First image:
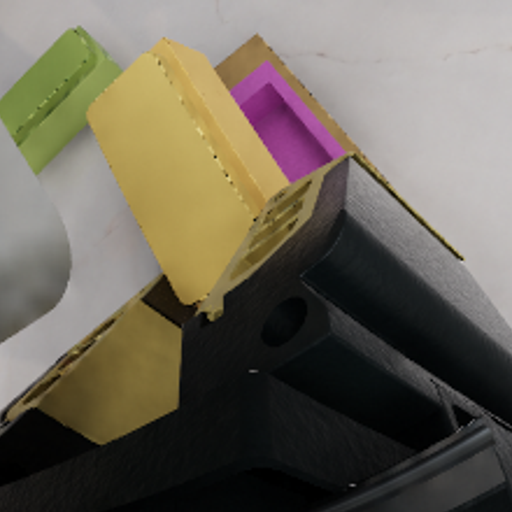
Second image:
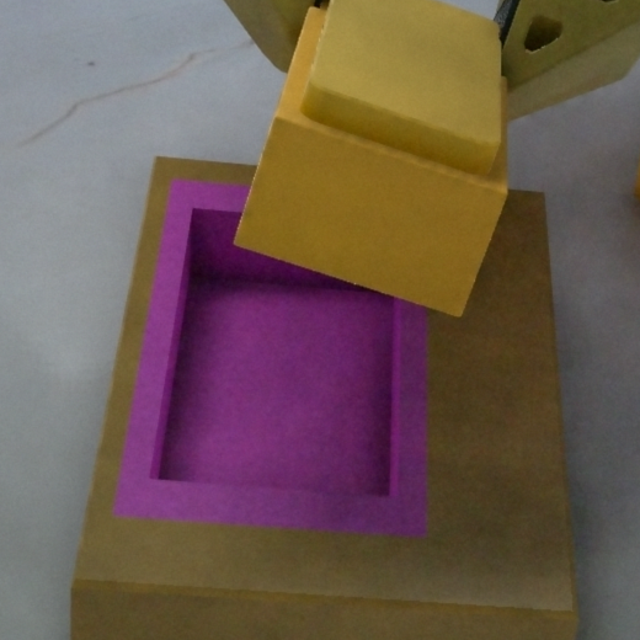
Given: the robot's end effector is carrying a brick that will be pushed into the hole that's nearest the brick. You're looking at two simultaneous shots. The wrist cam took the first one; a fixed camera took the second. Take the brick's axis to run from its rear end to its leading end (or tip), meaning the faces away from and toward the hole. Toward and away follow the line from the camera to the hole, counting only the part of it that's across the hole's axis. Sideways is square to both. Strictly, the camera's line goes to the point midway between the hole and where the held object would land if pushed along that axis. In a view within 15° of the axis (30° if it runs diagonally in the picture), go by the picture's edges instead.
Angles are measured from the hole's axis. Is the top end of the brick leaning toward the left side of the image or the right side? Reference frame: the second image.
Right side
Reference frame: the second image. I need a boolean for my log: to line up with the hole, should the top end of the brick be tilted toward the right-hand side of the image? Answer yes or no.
no
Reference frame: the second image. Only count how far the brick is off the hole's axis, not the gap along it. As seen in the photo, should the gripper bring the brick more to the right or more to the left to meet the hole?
It should bring it more to the left.
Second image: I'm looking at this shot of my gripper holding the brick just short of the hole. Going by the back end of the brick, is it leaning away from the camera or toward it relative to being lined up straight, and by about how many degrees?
Away from the camera, 12°
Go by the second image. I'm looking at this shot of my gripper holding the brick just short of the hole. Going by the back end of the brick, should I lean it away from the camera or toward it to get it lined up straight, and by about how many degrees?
Toward the camera, 12°
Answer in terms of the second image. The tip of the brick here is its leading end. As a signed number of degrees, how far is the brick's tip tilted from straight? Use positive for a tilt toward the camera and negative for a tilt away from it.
+12°
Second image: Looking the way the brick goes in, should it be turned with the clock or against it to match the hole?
Against it
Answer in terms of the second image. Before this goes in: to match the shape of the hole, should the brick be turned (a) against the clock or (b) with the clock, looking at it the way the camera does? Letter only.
a
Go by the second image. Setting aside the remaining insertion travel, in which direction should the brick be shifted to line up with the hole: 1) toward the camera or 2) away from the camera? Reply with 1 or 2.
1
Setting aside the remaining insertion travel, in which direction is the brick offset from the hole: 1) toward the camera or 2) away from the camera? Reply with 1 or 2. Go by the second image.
2
